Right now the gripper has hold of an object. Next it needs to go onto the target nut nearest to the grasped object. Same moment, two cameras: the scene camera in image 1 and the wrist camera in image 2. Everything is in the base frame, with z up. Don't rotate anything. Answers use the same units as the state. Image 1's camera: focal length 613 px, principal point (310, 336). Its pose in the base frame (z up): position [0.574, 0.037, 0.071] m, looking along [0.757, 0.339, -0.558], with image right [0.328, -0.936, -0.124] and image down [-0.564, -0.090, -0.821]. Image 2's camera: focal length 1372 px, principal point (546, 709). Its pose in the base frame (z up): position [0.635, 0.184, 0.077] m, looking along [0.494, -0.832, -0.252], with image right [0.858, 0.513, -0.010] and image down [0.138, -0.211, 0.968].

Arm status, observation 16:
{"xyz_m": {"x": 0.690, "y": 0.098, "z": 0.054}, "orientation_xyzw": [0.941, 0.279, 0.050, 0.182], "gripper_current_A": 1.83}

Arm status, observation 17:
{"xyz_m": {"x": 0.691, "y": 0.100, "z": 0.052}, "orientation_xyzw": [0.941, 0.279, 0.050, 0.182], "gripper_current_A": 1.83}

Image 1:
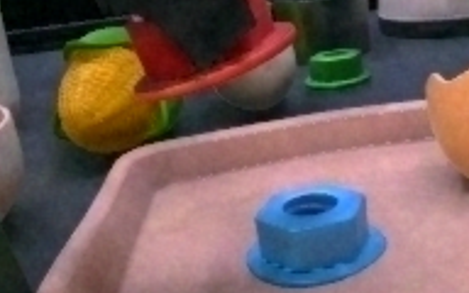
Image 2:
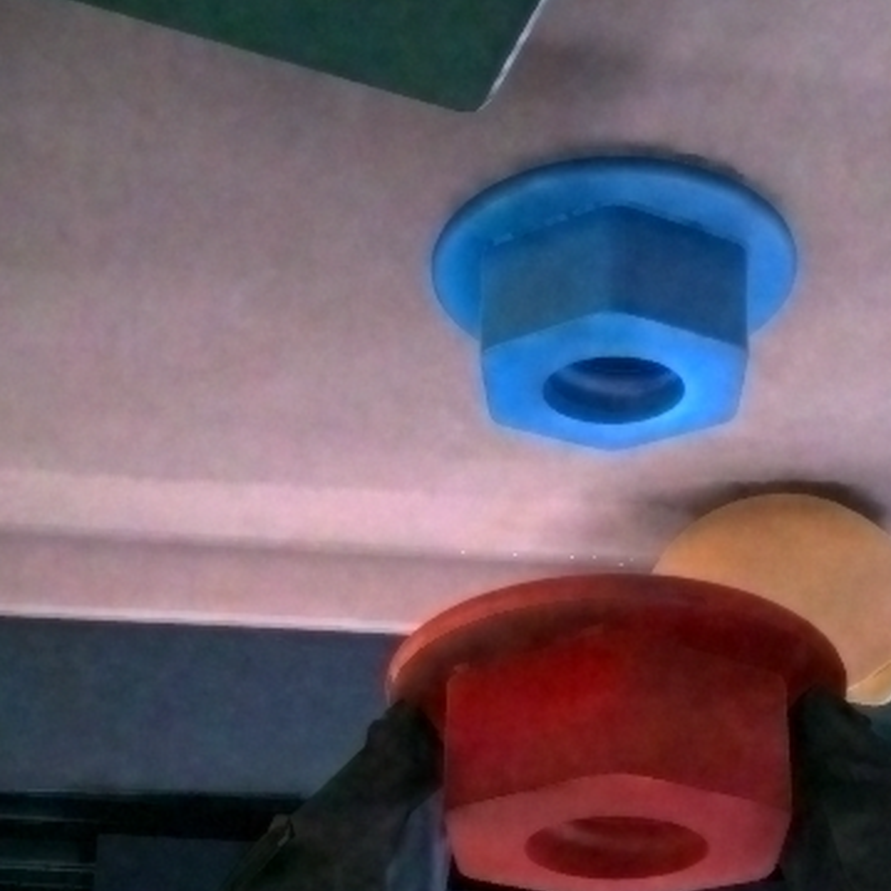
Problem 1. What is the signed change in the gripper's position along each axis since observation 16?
{"x": 0.001, "y": 0.002, "z": -0.002}
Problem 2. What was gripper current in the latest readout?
1.83 A
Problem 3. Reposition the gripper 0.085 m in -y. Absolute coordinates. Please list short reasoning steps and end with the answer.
Now at {"x": 0.691, "y": 0.100, "z": 0.052}
Move by {"x": 0.000, "y": -0.085, "z": 0.000}
x: 0.691 + 0.000 = 0.691
y: 0.100 - 0.085 = 0.015
z: 0.052 + 0.000 = 0.052
Final answer: {"x": 0.691, "y": 0.015, "z": 0.052}
